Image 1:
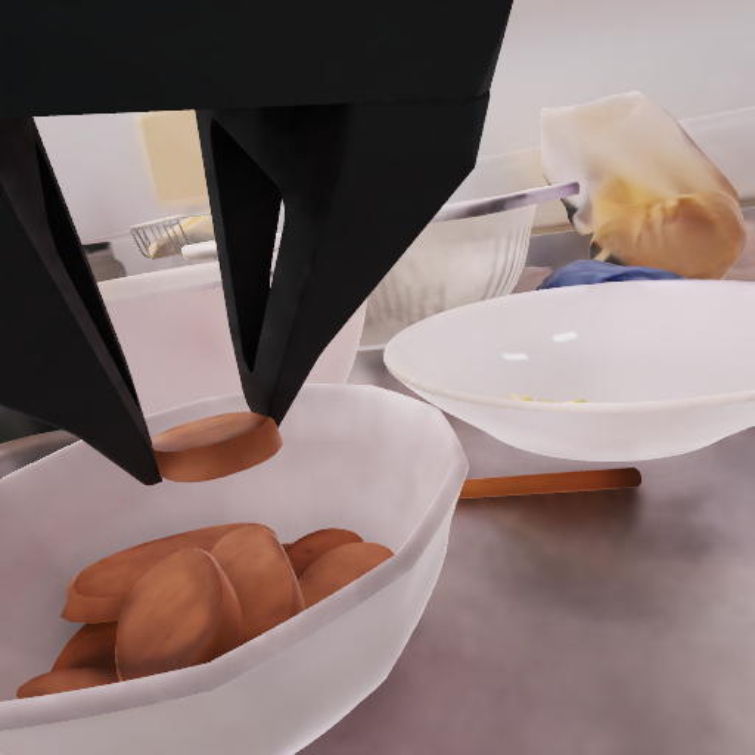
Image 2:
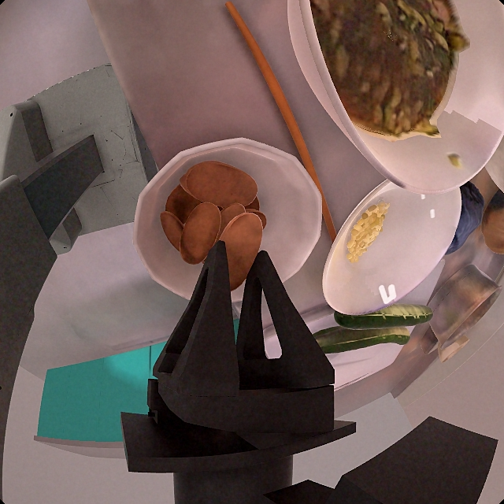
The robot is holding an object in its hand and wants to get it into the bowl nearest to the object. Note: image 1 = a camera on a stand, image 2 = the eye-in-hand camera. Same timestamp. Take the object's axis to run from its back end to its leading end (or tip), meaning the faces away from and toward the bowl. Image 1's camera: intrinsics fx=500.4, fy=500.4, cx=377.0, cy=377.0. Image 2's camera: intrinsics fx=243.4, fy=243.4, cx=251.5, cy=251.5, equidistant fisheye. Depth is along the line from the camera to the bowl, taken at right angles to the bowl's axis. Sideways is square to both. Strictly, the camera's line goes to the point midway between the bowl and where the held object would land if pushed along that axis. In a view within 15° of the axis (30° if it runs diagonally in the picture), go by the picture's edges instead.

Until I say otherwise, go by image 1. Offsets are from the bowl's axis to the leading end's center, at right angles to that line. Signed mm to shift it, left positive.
3.2 mm
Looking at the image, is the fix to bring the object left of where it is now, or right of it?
The fix is to bring it left.
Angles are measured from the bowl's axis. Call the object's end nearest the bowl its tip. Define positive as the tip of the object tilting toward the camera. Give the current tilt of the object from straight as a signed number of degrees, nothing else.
12
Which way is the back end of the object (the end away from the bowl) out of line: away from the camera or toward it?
Away from the camera
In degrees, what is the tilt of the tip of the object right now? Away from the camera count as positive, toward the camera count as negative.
-12°
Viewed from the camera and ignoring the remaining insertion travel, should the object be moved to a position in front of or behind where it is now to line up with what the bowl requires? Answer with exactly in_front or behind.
behind
